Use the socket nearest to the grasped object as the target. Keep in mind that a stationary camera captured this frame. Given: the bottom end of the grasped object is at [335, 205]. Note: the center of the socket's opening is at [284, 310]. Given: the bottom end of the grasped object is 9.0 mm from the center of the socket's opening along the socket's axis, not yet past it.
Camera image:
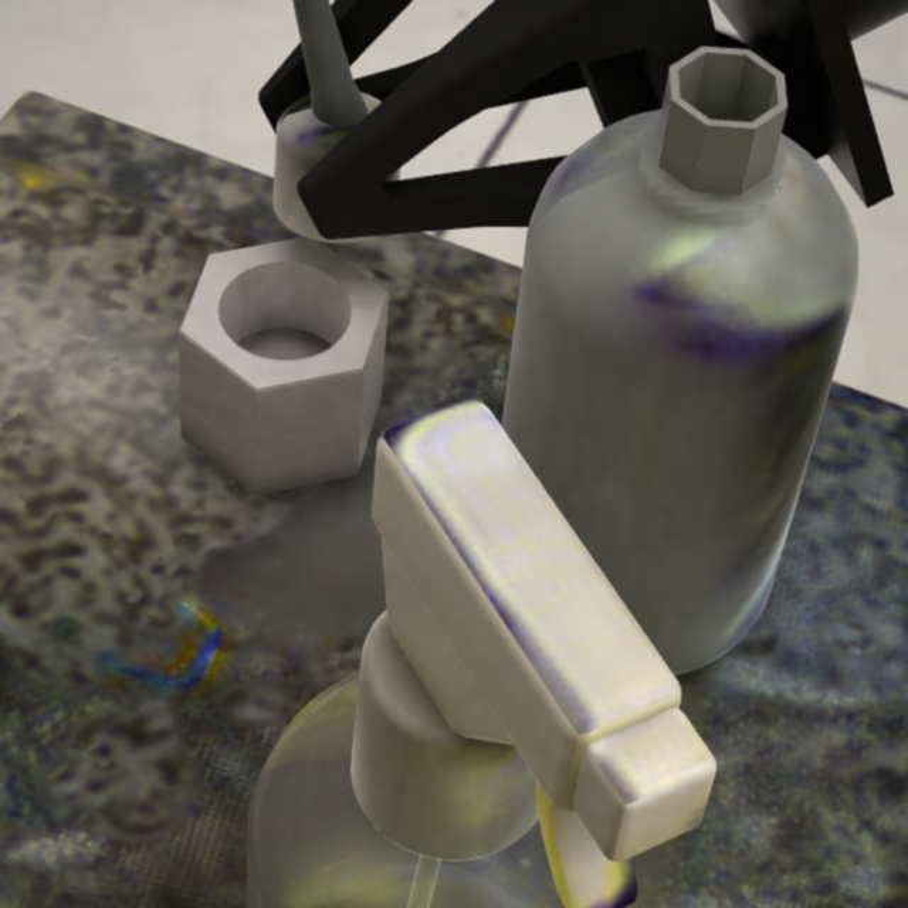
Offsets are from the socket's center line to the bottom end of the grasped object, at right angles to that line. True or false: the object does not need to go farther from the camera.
True
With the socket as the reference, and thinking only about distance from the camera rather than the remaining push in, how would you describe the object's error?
Further from the camera than the target
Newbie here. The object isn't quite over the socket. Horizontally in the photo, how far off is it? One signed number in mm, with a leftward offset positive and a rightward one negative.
-9 mm
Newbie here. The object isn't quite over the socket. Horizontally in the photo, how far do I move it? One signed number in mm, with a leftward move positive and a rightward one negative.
+9 mm
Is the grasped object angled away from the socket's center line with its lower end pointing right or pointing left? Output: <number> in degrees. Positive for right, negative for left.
-1
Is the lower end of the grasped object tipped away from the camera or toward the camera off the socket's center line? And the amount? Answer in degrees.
toward, 9°
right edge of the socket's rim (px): [351, 312]
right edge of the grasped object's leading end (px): [397, 209]
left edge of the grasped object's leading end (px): [272, 201]
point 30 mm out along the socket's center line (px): [287, 203]
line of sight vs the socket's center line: 42°
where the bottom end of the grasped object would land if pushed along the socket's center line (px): [333, 236]
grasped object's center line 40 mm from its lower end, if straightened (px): [341, 56]
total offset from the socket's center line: 23 mm
